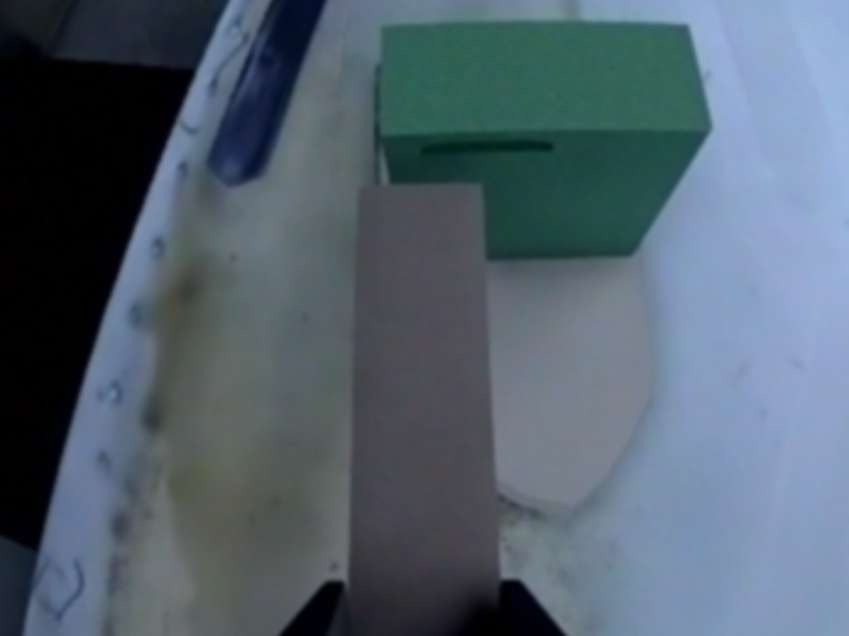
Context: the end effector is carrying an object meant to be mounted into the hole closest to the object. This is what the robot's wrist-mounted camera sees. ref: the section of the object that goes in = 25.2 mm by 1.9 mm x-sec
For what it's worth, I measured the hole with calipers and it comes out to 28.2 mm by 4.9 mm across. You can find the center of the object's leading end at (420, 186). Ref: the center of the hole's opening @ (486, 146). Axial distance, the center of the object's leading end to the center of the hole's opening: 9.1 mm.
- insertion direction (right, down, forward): [-0.03, -0.97, 0.25]
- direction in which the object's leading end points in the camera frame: [-0.02, -0.91, 0.42]
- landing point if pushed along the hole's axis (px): (419, 147)

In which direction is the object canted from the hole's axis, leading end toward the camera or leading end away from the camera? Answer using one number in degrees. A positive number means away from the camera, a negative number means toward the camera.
+10

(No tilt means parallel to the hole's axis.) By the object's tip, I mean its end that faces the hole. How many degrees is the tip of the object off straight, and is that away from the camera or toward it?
10°, away from the camera
